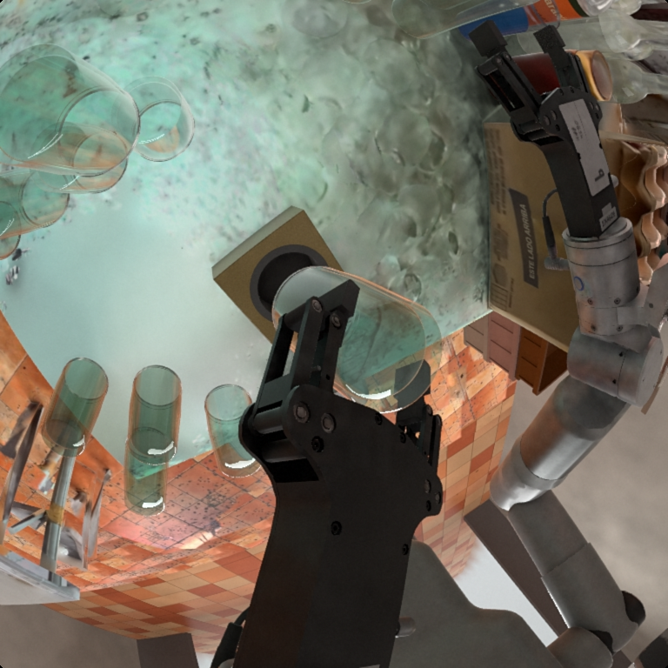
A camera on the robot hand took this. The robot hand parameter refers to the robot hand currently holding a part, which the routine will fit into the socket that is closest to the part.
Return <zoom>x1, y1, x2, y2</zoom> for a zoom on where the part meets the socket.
<zoom>160, 170, 470, 480</zoom>
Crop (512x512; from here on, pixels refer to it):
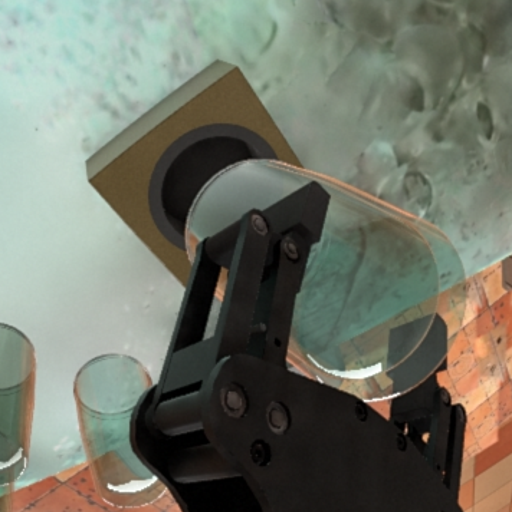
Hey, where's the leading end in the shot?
[257, 232]
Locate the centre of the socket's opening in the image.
[217, 192]
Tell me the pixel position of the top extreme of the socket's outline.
[215, 136]
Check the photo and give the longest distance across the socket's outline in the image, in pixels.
114 px
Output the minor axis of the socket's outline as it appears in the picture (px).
103 px
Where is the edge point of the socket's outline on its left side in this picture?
[161, 200]
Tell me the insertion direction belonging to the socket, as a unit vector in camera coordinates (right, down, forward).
[-0.37, -0.44, 0.82]
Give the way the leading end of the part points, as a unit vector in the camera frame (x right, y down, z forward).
[-0.37, -0.26, 0.89]
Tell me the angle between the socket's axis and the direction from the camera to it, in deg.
24.0°
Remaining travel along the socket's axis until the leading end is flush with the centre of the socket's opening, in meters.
0.100 m
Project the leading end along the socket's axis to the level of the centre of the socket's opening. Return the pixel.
[203, 169]
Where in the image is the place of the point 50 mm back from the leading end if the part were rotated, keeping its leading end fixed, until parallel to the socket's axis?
[302, 284]
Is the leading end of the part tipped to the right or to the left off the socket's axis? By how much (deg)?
0.0°
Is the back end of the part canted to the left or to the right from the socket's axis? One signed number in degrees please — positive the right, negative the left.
0.0
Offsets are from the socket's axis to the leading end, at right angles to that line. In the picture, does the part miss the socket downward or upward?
It misses upward in the picture.
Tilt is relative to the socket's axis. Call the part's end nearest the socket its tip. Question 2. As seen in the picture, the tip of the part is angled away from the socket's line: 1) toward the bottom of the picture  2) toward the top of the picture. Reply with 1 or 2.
1
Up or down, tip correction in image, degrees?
Up 11.3°
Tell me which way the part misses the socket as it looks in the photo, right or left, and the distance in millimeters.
Left, 8 millimeters
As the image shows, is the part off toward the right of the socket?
No
